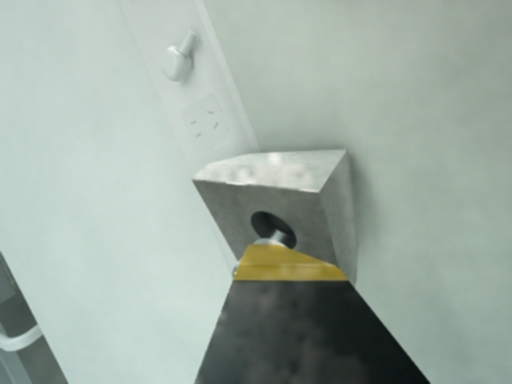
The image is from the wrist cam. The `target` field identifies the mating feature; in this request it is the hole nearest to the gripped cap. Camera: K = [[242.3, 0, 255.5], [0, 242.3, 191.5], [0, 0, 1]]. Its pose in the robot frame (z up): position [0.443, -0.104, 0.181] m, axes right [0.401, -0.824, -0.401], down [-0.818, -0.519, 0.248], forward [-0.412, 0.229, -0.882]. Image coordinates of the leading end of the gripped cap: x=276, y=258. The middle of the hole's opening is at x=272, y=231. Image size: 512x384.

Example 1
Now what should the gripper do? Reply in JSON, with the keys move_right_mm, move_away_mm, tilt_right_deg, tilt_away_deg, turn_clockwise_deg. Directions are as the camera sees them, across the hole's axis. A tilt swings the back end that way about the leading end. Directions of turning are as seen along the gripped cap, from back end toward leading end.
{"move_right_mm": -9.4, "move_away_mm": 4.4, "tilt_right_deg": 0, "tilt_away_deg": 8, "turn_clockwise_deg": 0}
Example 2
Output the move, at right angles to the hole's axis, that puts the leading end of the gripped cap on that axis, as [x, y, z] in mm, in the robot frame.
[-3.4, 9.6, -1.8]
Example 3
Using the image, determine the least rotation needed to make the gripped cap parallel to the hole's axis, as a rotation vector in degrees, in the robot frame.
[-1, -8, 0]
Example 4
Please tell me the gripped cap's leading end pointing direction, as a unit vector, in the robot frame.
[0.34, 0.01, -0.94]
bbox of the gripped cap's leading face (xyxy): [253, 236, 301, 277]
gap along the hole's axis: 14.2 mm
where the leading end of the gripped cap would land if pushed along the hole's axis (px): x=289, y=237
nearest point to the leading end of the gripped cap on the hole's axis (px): x=259, y=250
